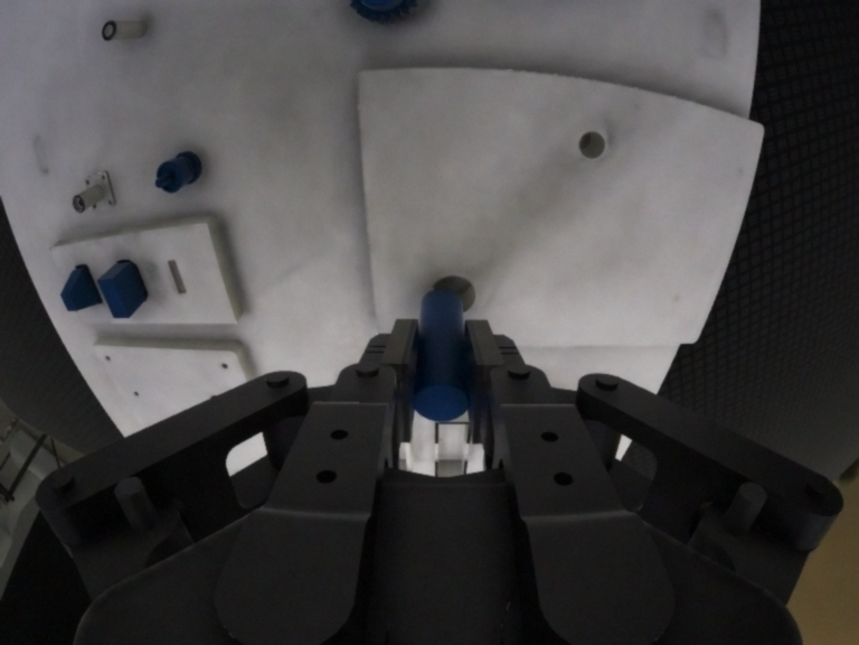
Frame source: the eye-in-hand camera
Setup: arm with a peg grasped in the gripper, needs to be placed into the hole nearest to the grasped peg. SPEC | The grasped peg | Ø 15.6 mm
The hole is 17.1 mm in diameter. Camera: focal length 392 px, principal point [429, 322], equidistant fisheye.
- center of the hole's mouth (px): [452, 296]
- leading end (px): [441, 306]
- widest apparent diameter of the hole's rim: 46 px
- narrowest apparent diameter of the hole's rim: 38 px
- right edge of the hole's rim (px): [475, 295]
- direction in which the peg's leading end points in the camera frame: [0.03, -0.58, 0.82]
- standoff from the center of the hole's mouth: 4.1 mm
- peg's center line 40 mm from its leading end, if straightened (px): [442, 383]
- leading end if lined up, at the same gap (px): [452, 302]
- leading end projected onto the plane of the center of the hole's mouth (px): [441, 300]
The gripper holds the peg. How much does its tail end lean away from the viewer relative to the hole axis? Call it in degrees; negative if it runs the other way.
-1
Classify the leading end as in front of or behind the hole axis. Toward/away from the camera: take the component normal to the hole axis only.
behind
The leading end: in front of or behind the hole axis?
behind
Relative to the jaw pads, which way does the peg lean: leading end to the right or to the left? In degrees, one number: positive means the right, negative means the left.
0
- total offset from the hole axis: 4.5 mm
